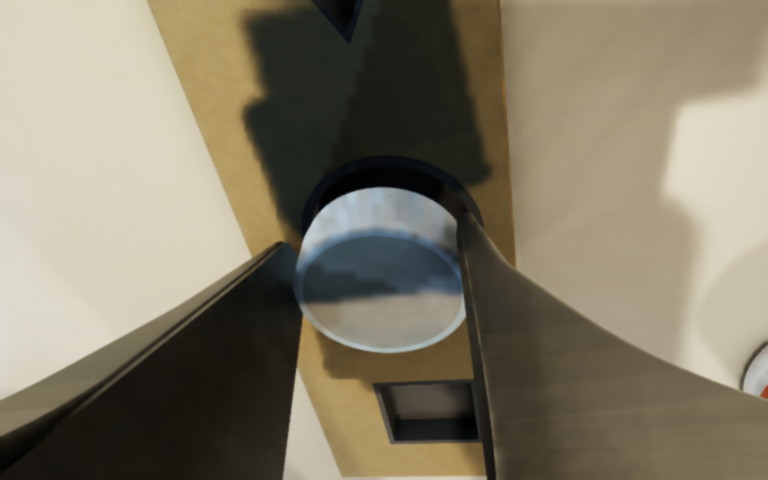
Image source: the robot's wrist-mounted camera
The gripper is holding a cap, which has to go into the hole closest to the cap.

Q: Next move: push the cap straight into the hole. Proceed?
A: No. Swing the cap's back end 3° left and 4° closer to the camera, pivoting on its leading end. Shift the cap 2.6 mm farther from the camera. Then push it straight in.
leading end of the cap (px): (386, 253)
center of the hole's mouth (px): (391, 237)
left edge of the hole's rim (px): (312, 224)
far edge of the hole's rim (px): (381, 296)
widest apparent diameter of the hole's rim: 162 px
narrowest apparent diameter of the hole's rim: 131 px
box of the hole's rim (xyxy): [312, 165, 473, 297]
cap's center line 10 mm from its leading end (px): (383, 283)
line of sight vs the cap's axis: 42°
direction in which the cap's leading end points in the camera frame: [0.07, -0.64, 0.76]
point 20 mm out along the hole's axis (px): (383, 288)
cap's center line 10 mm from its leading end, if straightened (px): (381, 280)
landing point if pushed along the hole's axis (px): (390, 228)
